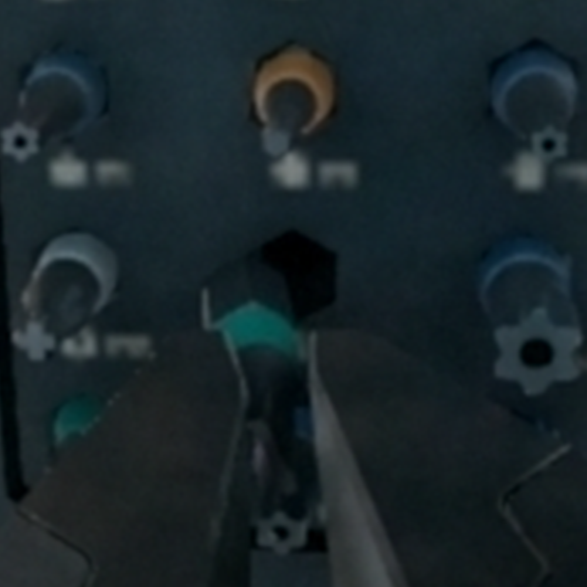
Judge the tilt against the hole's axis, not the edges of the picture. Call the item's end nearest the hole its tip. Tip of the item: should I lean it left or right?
Right.
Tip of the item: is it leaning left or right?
Left.
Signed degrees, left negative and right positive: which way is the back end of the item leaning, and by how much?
+11°
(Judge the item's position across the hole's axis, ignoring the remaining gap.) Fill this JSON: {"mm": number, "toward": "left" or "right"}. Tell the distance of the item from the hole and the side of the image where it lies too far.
{"mm": 3.5, "toward": "left"}
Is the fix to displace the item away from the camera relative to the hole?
No
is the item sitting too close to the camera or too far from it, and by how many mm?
too far from the camera, 2.0 mm
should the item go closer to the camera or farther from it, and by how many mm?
closer to the camera, 2.0 mm
